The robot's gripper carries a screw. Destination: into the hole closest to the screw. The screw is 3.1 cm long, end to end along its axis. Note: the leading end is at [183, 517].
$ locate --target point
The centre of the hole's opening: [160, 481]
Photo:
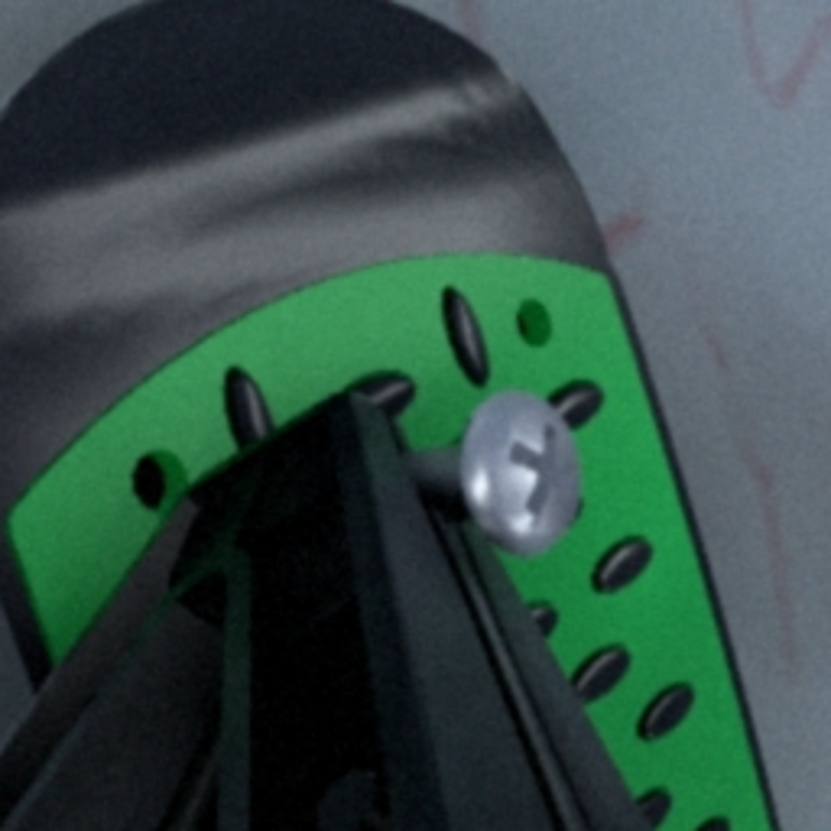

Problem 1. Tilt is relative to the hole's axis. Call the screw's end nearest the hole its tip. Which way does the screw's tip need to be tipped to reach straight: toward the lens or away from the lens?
Away from the lens, by 3°.
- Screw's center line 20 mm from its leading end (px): [387, 493]
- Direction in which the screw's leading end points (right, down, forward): [-0.57, 0.30, 0.76]
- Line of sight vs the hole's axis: 28°
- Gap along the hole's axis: 2.1 mm
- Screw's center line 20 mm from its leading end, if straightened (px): [370, 501]
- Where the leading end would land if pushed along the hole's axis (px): [167, 518]
